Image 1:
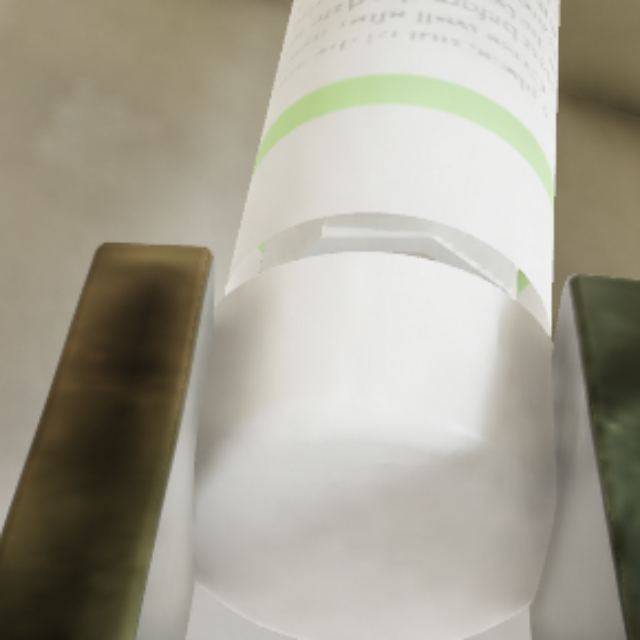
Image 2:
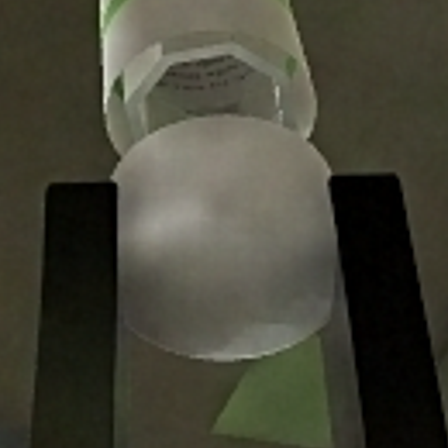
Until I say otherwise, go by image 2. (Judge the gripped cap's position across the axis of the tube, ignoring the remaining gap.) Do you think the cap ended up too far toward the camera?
No
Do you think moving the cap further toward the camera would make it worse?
No
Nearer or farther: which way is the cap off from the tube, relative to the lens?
Farther
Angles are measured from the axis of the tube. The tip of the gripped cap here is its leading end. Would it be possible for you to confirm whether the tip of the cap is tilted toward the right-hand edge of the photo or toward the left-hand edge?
It is tilted toward the right-hand edge.
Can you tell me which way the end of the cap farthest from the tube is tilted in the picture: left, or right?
Left
